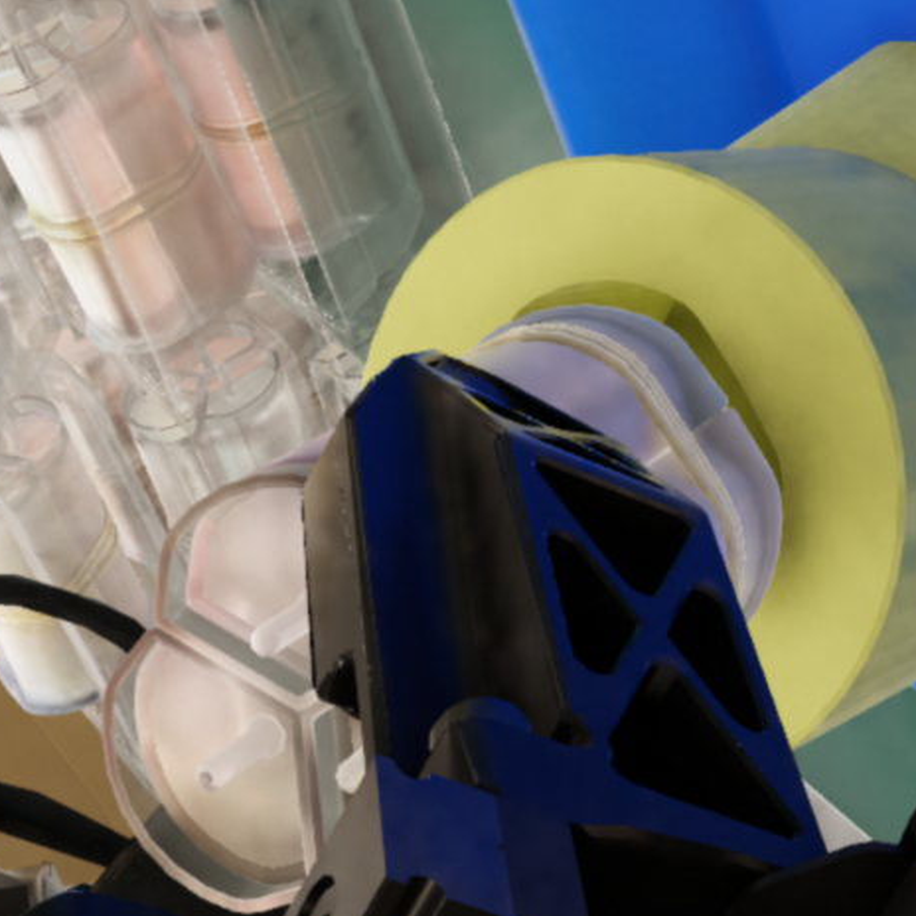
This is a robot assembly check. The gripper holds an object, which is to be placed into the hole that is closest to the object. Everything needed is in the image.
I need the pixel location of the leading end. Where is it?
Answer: [595, 498]
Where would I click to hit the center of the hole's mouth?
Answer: [610, 472]
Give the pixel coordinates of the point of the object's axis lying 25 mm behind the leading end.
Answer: [499, 568]
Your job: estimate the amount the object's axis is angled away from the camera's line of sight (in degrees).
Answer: 25
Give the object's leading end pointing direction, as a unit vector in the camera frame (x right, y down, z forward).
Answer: [0.31, -0.04, 0.95]
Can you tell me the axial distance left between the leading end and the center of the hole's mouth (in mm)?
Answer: 10
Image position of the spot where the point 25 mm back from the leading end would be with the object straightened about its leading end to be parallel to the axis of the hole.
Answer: [455, 539]
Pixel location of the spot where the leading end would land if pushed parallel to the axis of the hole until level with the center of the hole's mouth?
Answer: [644, 483]
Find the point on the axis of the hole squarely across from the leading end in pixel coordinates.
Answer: [560, 486]
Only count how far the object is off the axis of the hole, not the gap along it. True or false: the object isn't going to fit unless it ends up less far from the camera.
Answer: False
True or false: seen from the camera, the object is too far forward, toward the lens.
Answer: True
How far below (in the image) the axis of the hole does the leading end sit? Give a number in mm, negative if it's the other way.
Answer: 2
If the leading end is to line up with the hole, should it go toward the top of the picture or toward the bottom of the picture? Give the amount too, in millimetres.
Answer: 2 mm up
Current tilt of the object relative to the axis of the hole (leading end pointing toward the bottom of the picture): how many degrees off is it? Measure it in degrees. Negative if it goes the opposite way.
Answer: -8
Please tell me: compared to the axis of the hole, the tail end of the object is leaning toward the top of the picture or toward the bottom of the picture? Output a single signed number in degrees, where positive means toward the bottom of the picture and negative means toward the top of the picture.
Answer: 8
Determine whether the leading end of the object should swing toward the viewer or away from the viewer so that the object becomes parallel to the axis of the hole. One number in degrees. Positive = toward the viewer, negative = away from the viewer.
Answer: 8
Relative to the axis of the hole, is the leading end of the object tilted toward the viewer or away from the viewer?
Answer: Away
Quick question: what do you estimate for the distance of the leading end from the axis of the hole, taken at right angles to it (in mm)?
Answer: 4
